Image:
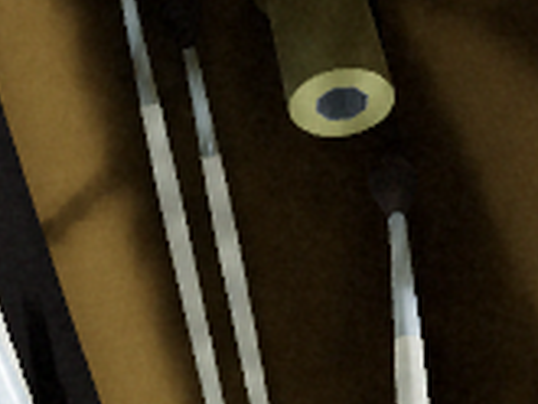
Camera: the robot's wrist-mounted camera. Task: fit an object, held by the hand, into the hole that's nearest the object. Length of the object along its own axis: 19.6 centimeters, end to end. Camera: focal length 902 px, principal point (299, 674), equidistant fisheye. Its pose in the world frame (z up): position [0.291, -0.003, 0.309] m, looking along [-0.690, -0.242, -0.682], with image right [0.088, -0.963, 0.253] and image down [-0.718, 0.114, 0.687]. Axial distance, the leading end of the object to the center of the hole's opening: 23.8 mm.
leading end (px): (391, 162)
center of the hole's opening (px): (341, 103)
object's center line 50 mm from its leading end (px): (405, 314)
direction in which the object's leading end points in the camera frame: [-0.01, -0.97, 0.22]
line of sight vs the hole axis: 49 degrees
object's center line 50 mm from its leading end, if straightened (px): (430, 326)
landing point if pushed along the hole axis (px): (374, 97)

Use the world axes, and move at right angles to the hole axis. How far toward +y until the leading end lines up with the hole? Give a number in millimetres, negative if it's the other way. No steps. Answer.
8.2

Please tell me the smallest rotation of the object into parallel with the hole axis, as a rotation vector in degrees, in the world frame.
[7, -5, 6]

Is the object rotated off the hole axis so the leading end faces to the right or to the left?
right

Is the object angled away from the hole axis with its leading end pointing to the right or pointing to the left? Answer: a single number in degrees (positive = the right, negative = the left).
6

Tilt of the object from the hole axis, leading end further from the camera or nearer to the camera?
further
